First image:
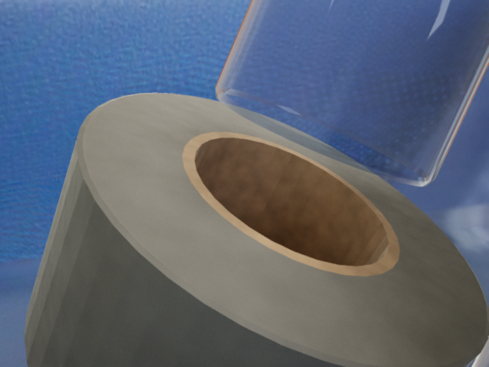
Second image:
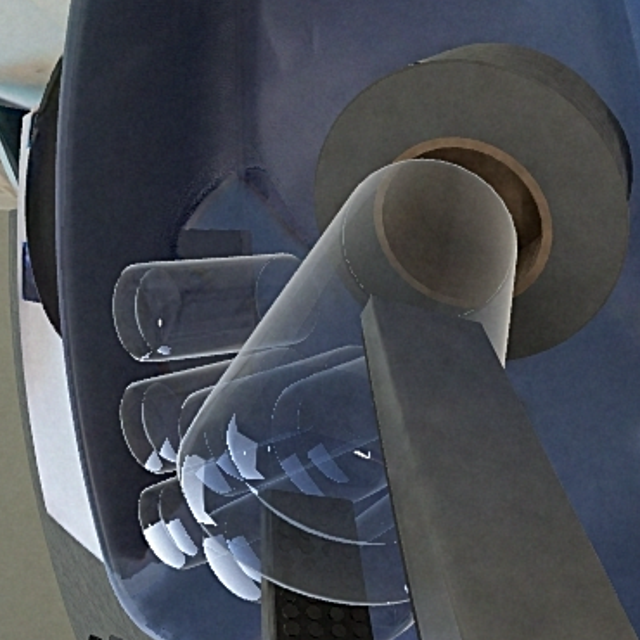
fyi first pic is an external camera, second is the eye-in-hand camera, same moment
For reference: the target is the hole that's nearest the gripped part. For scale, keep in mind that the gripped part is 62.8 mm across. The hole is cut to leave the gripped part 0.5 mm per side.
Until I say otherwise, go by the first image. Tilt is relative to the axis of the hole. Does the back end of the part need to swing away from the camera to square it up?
No
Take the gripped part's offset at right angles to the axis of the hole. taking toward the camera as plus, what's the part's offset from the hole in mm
+6 mm
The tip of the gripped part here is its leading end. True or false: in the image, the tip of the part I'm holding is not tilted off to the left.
True
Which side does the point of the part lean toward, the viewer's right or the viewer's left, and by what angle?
The viewer's right, 5°
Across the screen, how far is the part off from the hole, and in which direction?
1 mm to the left
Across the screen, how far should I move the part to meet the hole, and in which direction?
1 mm to the right
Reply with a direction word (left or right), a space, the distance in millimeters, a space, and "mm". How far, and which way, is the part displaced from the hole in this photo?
left 1 mm
